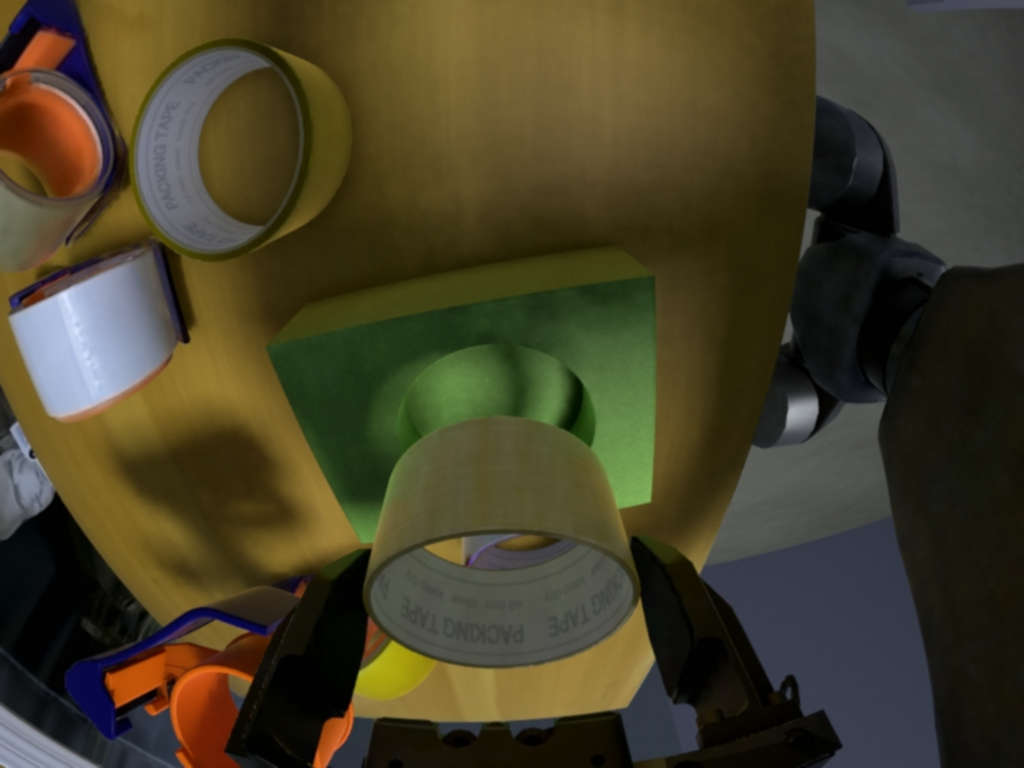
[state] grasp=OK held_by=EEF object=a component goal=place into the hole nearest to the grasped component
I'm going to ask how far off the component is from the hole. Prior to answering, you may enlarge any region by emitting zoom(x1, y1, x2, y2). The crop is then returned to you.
zoom(240, 200, 690, 650)
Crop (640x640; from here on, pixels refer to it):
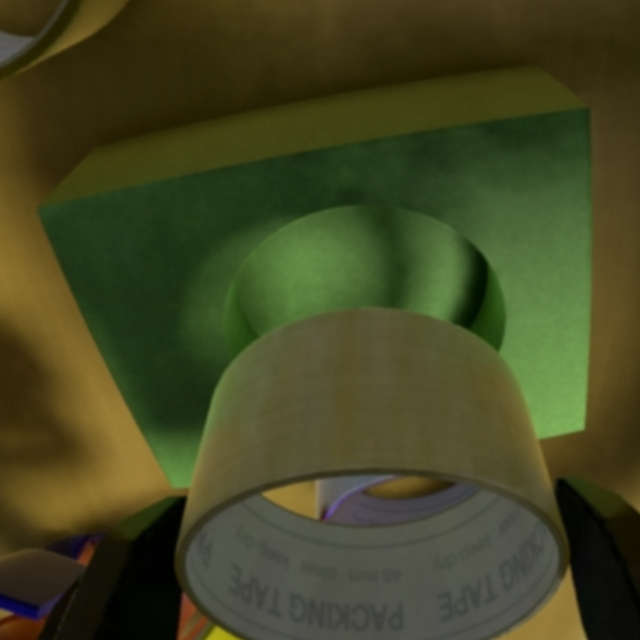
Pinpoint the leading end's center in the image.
(368, 437)
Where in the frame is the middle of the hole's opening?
(365, 335)
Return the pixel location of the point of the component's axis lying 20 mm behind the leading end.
(370, 499)
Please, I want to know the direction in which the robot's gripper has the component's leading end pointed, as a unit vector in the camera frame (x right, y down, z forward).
[-0.04, -0.50, 0.87]
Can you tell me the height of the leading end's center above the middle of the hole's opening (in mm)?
34 mm
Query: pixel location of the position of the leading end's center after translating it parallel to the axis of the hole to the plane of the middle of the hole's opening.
(364, 354)
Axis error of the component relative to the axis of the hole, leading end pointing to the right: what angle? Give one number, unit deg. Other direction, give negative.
1
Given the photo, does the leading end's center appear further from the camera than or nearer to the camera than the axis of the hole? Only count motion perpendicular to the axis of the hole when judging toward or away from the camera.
Further
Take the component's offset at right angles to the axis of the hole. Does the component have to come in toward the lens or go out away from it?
in
